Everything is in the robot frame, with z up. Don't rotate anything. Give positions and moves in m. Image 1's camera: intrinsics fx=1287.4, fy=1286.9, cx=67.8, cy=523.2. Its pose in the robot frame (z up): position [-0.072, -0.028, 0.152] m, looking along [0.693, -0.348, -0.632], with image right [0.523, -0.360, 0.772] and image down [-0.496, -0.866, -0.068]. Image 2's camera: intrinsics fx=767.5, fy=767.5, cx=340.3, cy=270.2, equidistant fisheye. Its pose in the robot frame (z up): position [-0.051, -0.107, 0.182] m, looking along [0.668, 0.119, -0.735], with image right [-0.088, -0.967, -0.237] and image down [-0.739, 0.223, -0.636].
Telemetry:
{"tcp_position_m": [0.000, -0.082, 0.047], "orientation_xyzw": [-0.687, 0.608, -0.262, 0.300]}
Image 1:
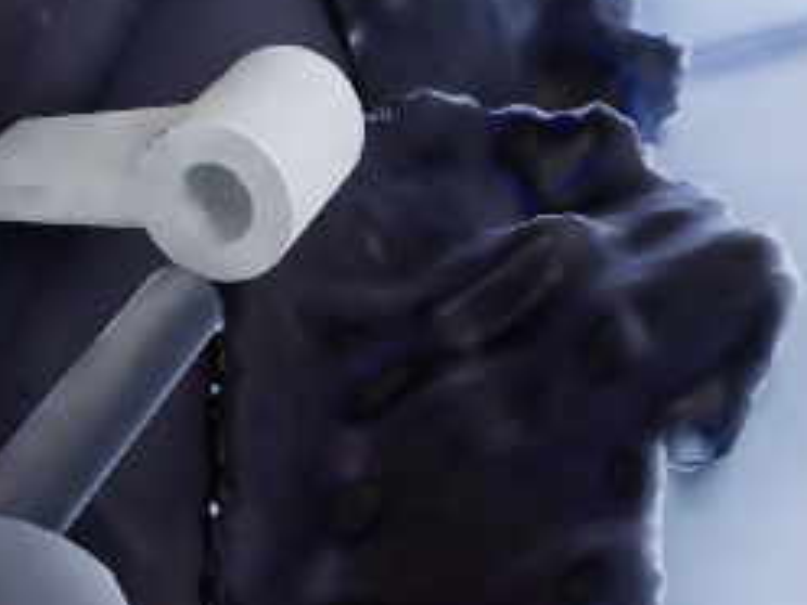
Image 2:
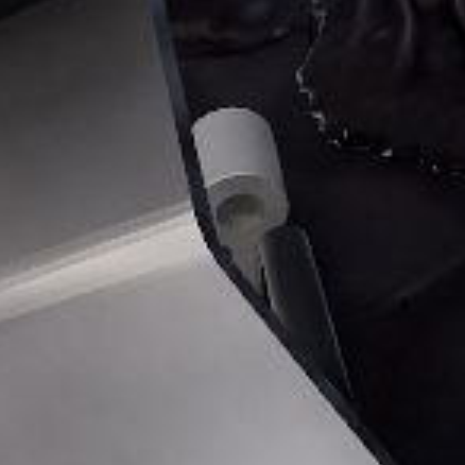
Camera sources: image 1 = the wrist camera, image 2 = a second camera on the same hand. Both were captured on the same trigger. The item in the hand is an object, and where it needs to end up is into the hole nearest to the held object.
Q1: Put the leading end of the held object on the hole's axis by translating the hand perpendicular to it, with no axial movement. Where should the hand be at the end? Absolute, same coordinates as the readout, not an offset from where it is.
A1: [-0.001, -0.073, 0.049]
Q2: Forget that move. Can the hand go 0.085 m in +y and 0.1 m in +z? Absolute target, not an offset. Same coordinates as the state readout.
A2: [0.000, 0.003, 0.147]
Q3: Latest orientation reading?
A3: [-0.687, 0.608, -0.262, 0.300]
